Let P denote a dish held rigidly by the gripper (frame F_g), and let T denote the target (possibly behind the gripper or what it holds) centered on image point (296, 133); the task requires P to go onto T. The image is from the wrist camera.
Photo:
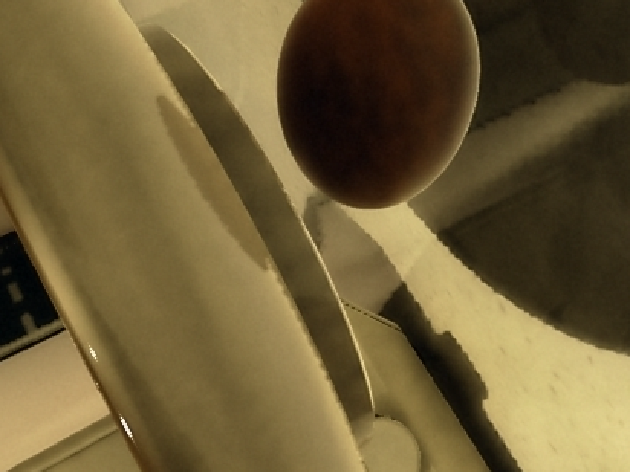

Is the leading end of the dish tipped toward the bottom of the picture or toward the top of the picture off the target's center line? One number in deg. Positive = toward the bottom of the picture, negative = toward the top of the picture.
-2

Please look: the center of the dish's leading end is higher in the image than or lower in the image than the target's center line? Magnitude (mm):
lower, 14 mm

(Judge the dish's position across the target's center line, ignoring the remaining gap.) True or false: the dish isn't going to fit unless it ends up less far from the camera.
False

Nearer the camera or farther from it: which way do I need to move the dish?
Farther from it.

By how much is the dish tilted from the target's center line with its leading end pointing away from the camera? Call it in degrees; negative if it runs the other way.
-1

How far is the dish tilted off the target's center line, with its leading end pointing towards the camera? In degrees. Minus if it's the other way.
1
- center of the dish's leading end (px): (247, 237)
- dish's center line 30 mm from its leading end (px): (102, 313)
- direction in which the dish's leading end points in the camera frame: [0.85, -0.43, 0.29]
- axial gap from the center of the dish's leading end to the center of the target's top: 20 mm
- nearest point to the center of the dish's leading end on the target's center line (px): (209, 173)
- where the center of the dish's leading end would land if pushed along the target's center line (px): (336, 193)
